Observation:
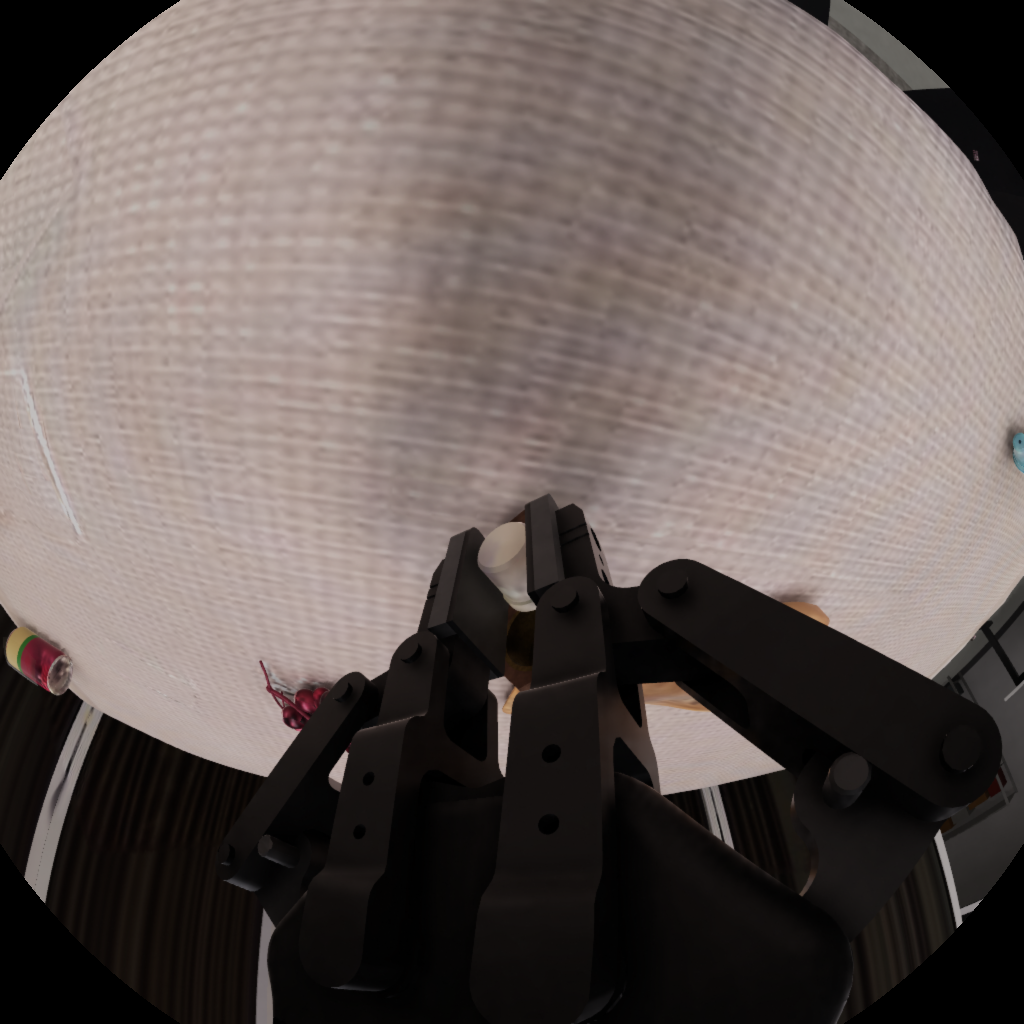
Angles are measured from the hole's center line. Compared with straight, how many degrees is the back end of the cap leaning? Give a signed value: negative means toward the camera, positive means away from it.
-7°

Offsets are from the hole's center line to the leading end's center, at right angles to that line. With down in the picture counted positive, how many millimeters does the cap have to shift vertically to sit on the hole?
11.1 mm

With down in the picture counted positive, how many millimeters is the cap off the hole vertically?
-11.1 mm

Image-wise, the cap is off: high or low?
High

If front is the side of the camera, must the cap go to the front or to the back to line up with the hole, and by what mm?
To the back, 2.0 mm.

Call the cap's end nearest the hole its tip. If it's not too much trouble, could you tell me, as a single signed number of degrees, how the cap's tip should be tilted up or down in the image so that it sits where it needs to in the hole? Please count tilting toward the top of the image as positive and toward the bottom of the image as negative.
+10°

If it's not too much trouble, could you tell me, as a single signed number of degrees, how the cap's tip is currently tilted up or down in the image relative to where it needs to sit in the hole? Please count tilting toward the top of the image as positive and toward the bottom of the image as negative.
-10°
